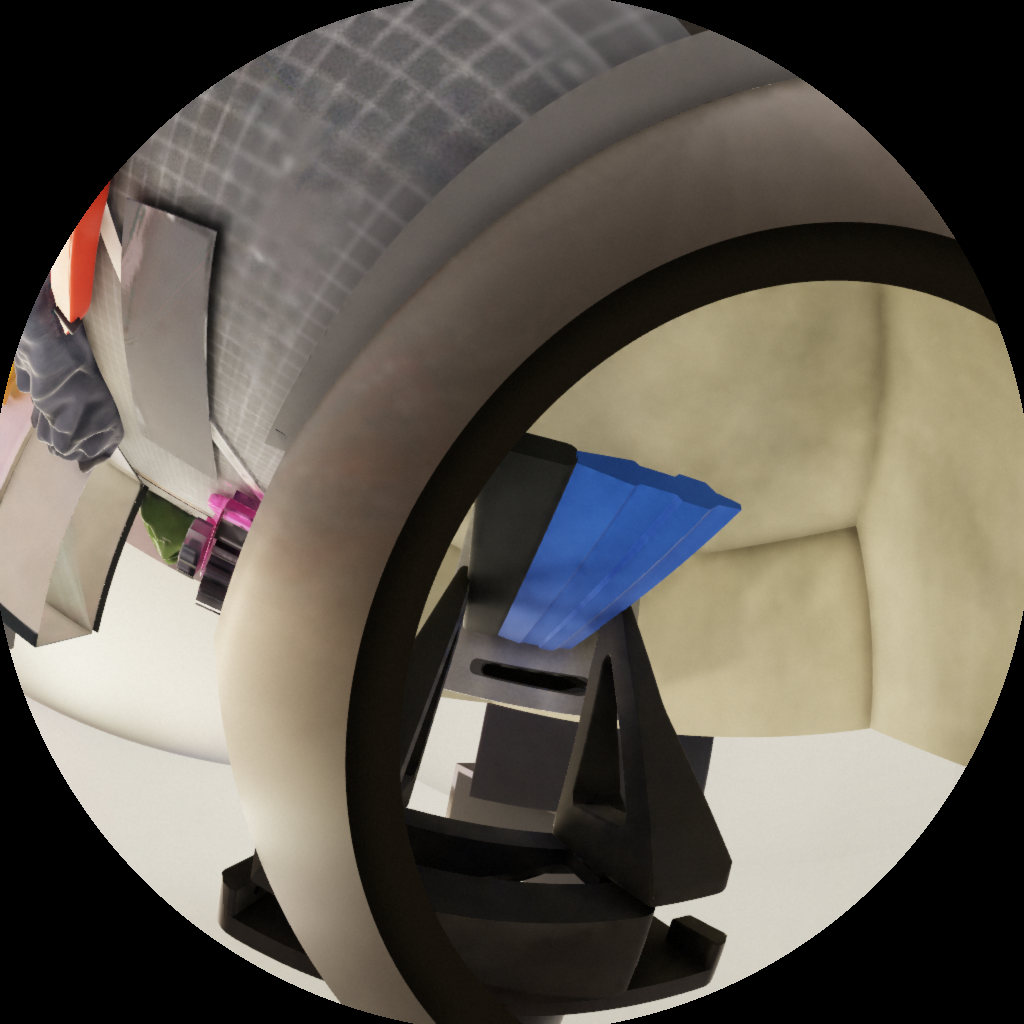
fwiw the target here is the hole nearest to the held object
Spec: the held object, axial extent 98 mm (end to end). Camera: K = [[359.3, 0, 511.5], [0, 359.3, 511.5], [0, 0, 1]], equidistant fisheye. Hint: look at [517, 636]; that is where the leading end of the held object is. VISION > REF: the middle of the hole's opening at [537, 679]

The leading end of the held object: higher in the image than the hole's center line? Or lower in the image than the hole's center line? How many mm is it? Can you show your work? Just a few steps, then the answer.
Leading end at [517, 636], hole at [537, 679]
Gap along the axis ≈ 2.2 mm
Pushed straight in, it lands at [517, 637]
Its miss has a component of 42.3 px toward the top of the picture
Scale that way ≈ 2.54 px/mm
Offset = 42.3 / 2.54 = 16.7 mm
Answer: Higher, 16.7 mm
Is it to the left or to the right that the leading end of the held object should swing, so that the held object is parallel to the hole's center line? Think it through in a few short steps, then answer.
Leading end at [517, 636]
50 mm back along its center line: [549, 591]
If it were straight, that would be at [532, 616]
The difference has a component of 18.2 px to the right
At about 3.96 px/mm, that's 18.2 / 3.96 = 4.6 mm
Its back end leans asin(4.6 / 50) = 5° that way, so its leading end points to the left
Answer: Right
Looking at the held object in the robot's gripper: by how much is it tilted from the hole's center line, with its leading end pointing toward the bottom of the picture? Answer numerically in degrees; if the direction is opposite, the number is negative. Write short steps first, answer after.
Leading end at [517, 636]
50 mm back along its center line: [549, 591]
If it were straight, that would be at [532, 616]
The difference has a component of 25.6 px toward the top of the picture
At about 3.88 px/mm, that's 25.6 / 3.88 = 6.6 mm
Its back end leans asin(6.6 / 50) = 8° that way, so its leading end points toward the bottom of the picture
Answer: +8
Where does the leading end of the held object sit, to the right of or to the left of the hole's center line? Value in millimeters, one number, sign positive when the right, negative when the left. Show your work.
Leading end at [517, 636], hole at [537, 679]
Gap along the axis ≈ 2.2 mm
Pushed straight in, it lands at [517, 637]
Its miss has a component of 19.9 px to the left
Scale that way ≈ 2.61 px/mm
Offset = 19.9 / 2.61 = 7.6 mm
Answer: -7.6
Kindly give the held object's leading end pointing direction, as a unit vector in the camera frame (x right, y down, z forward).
[-0.15, 0.54, 0.83]
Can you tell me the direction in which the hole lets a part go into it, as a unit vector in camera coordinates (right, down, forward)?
[-0.06, 0.43, 0.90]
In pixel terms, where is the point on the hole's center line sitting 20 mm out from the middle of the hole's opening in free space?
[545, 680]
